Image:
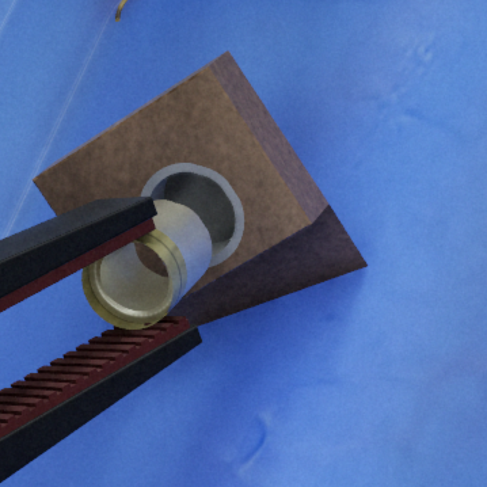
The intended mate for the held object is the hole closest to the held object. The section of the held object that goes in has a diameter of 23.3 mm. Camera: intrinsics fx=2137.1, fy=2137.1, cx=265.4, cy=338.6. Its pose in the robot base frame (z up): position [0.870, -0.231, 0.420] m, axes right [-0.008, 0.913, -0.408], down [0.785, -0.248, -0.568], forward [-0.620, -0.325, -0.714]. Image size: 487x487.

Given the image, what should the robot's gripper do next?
Move the held object 2.6 mm to the left and 1.6 mm toward the bottom of the picture. Then guide it straight in.

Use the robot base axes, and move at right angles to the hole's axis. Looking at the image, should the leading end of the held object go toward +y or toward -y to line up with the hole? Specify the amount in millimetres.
-y, 3.0 mm

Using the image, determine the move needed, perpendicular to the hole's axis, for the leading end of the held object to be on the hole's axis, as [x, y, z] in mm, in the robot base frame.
[0.2, -3.0, -0.6]

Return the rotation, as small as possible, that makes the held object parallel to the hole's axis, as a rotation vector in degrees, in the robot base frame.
[0, 0, 0]

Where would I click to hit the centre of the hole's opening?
[191, 216]

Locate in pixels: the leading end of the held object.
[168, 243]

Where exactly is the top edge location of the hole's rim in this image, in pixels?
[190, 171]

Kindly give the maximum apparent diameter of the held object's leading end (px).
94 px

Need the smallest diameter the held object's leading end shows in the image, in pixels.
83 px

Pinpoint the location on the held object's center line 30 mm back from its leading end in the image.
[127, 284]

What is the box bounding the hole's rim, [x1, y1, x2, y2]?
[147, 171, 235, 259]

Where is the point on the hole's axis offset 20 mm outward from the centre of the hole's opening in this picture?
[166, 240]

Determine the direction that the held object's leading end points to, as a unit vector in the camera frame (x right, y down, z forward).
[0.28, -0.36, 0.89]

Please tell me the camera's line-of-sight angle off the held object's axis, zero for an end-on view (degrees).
27 deg

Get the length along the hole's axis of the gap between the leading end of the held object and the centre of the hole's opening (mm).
26.3 mm

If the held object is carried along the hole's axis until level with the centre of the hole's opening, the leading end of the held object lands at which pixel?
[200, 211]
